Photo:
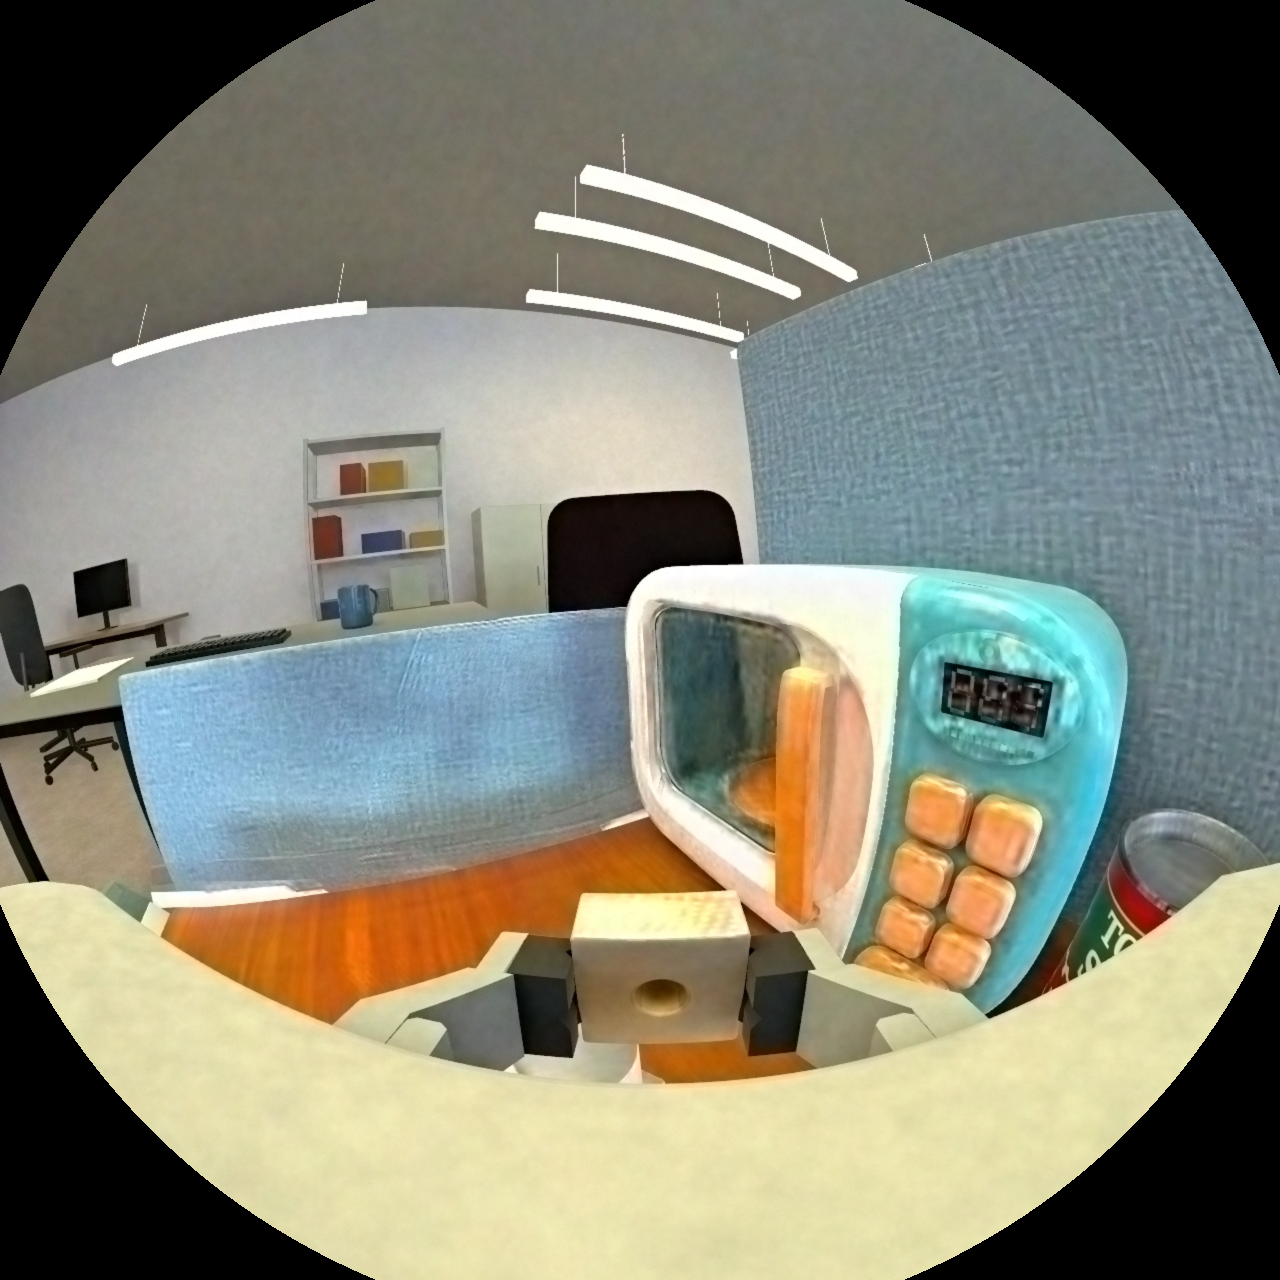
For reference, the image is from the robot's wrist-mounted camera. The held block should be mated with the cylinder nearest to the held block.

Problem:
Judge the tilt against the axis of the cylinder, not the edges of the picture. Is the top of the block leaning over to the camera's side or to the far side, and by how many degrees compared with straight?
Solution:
To the far side, 8 degrees.

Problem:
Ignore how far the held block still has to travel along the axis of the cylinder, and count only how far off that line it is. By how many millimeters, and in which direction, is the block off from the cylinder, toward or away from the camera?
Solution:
4.2 mm toward the camera

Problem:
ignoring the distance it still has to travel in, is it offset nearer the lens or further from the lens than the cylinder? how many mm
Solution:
nearer the lens, 4.2 mm

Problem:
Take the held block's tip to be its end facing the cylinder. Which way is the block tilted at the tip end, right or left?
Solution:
Left

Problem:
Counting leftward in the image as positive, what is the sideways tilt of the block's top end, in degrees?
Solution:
-3°

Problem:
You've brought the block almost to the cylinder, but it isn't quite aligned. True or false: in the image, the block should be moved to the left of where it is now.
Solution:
True

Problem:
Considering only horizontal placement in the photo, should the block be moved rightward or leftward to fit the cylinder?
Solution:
It should be moved leftward.
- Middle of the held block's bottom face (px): [659, 1019]
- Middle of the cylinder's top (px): [573, 1046]
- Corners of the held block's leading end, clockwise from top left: [590, 995], [727, 992], [737, 1040], [582, 1043]
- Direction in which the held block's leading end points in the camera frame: [0.02, 1.00, 0.06]
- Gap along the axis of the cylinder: 13.8 mm
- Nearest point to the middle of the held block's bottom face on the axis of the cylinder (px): [564, 1015]
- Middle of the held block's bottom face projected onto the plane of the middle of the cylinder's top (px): [660, 1049]
